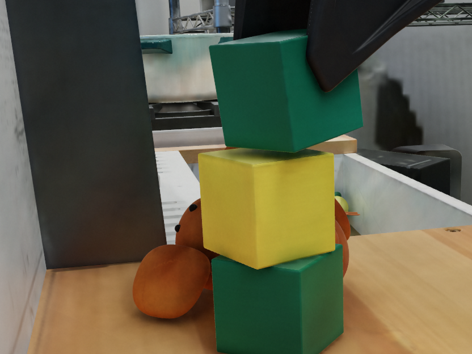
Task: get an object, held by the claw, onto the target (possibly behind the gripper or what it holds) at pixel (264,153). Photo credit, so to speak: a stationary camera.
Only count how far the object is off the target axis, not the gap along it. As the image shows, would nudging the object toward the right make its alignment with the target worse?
Yes
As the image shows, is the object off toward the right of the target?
Yes
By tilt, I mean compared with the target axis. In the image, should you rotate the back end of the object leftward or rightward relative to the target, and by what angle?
Rightward, 6.2°
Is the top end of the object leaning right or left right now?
Left
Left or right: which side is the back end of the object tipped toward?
Left
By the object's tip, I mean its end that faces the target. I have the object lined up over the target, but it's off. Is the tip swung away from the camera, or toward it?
Away from the camera.
